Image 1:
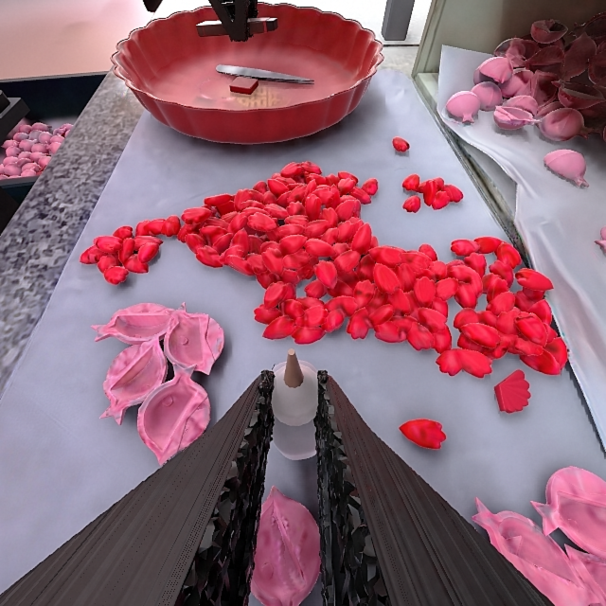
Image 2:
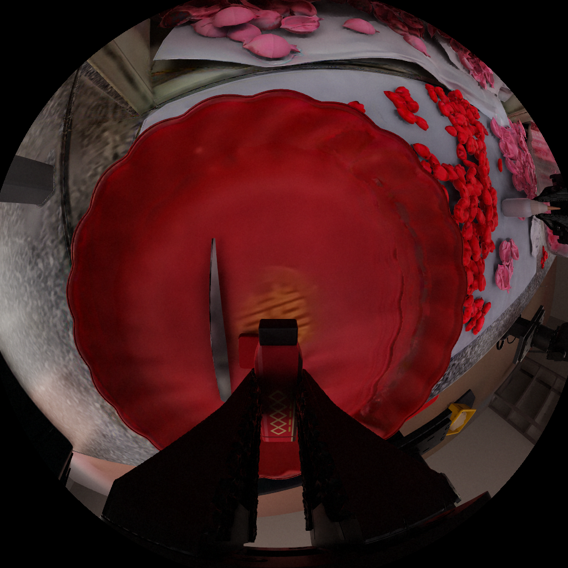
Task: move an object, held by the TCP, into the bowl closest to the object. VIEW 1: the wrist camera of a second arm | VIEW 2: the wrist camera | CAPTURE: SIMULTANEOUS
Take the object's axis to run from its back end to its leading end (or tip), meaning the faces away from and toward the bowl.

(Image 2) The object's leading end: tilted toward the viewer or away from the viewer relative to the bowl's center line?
toward
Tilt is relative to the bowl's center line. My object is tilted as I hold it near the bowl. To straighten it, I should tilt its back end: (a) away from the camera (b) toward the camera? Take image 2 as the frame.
b
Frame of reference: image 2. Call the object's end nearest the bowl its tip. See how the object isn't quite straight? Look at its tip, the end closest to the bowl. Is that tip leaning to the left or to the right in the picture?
Right
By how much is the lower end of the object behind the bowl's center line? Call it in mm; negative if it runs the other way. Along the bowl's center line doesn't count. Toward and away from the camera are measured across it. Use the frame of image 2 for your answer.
+12.1
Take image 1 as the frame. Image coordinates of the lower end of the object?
[238, 33]
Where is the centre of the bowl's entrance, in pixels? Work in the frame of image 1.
[251, 44]
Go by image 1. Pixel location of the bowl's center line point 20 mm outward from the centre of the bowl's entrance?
[247, 16]
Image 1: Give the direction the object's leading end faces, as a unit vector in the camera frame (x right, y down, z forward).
[0.08, 0.61, 0.78]
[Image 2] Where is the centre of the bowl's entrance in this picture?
[283, 359]
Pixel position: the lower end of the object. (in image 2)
[278, 389]
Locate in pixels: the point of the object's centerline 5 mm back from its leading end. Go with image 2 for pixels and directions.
[278, 396]
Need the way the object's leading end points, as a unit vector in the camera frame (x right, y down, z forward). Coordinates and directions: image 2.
[-0.02, -0.30, 0.95]
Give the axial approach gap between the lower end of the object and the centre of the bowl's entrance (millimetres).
6.5 mm
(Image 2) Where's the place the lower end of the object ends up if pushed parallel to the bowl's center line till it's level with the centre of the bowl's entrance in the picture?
[277, 380]
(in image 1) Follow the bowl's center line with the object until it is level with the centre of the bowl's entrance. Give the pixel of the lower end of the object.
[239, 42]
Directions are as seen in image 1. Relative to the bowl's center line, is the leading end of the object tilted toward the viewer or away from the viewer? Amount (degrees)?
toward, 8°
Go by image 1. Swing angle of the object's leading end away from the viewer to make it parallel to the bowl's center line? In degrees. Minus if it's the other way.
+8
